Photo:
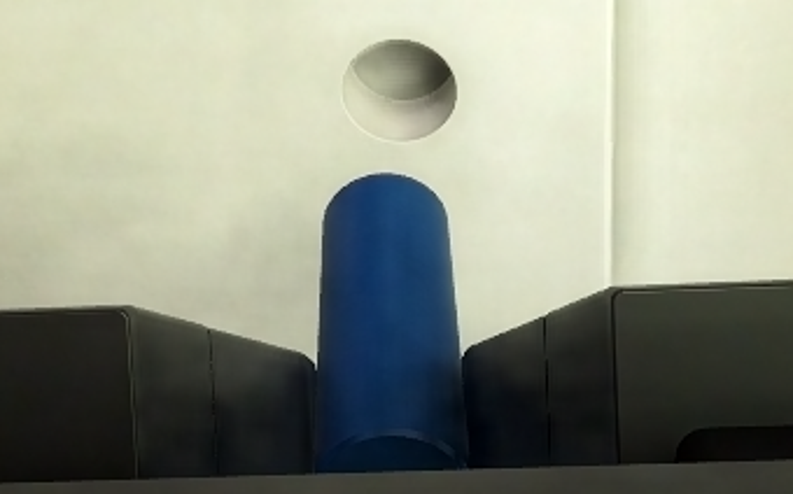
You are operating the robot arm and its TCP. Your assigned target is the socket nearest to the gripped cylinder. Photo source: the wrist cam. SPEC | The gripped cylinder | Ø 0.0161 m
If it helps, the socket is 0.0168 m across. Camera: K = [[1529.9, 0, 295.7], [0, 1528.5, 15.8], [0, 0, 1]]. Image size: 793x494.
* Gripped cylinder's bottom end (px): [385, 224]
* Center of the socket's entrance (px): [398, 92]
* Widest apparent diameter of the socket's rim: 113 px
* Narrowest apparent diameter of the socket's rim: 101 px
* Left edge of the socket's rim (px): [341, 86]
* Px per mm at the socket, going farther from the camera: 6.0
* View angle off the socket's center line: 27 degrees
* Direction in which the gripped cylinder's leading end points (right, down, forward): [0.04, -0.43, 0.90]
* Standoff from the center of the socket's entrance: 33.4 mm
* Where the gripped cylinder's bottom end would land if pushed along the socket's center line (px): [396, 104]
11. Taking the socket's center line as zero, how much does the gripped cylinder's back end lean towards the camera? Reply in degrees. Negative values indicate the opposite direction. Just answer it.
-1
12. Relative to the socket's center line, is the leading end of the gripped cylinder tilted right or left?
Left
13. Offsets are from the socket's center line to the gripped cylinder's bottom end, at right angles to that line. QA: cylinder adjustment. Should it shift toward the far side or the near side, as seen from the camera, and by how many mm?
Near side, 2.1 mm
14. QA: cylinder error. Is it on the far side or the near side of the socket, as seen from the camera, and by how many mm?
Far side, 2.1 mm
